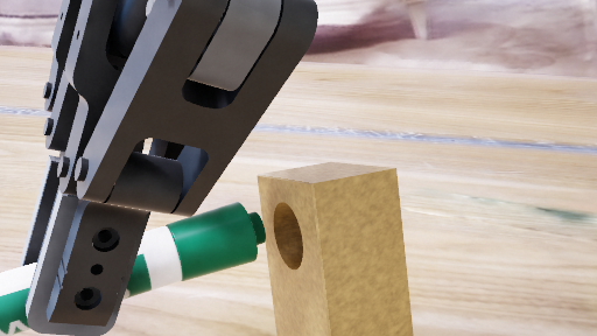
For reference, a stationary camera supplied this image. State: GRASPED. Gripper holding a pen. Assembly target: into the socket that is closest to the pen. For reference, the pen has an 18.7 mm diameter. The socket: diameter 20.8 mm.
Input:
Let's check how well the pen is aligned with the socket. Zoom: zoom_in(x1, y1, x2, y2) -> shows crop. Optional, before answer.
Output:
zoom_in(110, 80, 360, 330)
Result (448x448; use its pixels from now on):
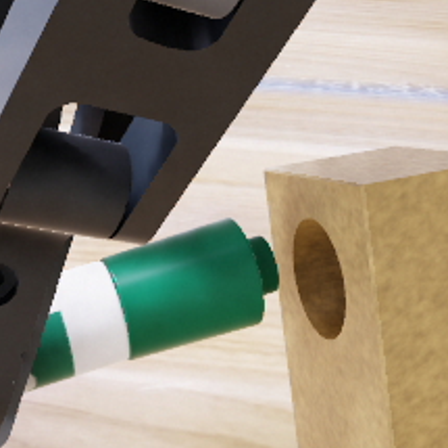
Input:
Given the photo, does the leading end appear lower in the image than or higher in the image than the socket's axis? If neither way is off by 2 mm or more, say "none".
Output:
higher
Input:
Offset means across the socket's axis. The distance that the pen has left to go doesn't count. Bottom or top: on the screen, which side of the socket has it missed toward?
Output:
top
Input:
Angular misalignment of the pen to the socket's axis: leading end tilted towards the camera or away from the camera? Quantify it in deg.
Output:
towards, 4°
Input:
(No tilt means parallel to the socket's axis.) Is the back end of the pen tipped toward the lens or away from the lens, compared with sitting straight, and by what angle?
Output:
Away from the lens, 4°
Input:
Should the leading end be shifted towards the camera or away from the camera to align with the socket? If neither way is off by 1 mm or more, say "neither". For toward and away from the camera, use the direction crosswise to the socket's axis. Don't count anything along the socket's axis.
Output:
towards
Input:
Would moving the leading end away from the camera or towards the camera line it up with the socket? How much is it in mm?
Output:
towards, 3.8 mm
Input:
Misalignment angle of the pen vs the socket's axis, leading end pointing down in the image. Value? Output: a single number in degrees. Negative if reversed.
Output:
-5
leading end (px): (268, 263)
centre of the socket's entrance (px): (318, 278)
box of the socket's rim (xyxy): [292, 218, 345, 339]
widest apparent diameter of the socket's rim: 124 px
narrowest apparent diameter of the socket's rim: 47 px
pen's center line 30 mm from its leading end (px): (96, 315)
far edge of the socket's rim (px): (295, 283)
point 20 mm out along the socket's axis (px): (206, 303)
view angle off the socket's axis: 67°
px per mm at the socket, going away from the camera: 2.3
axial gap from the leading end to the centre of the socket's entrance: 6.7 mm
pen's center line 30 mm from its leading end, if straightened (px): (95, 299)
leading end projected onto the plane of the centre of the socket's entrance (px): (304, 255)
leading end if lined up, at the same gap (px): (281, 287)
